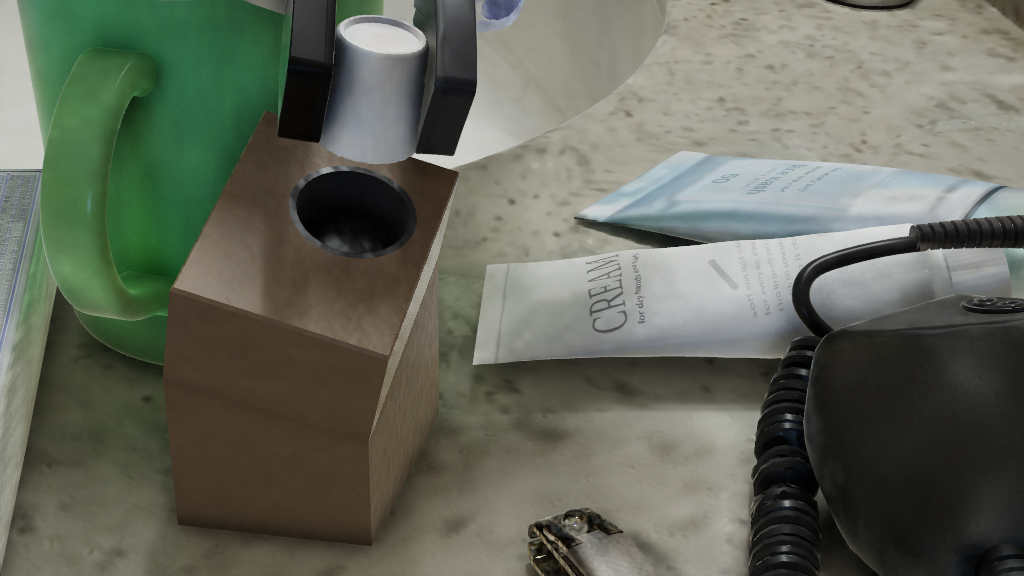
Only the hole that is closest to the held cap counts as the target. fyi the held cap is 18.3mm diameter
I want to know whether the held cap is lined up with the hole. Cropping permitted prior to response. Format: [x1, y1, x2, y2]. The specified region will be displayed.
[220, 0, 520, 300]
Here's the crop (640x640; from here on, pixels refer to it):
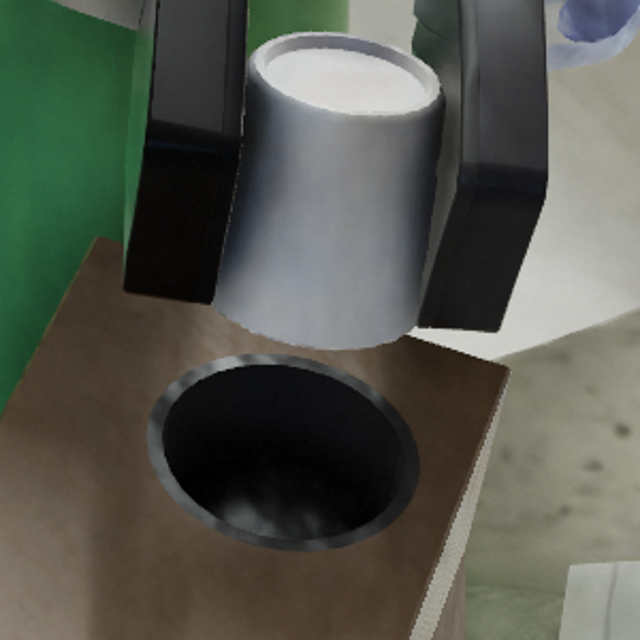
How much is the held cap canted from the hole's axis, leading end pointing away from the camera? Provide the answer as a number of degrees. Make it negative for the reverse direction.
-15
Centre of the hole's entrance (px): [284, 449]
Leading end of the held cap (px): [310, 295]
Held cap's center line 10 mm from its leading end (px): [328, 182]
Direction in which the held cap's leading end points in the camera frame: [-0.19, 0.82, 0.54]
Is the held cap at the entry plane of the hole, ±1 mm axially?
No
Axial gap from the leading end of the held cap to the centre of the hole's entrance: 18.1 mm
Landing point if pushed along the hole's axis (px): [280, 450]
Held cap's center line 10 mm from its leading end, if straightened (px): [328, 202]
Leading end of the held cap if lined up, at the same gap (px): [314, 294]
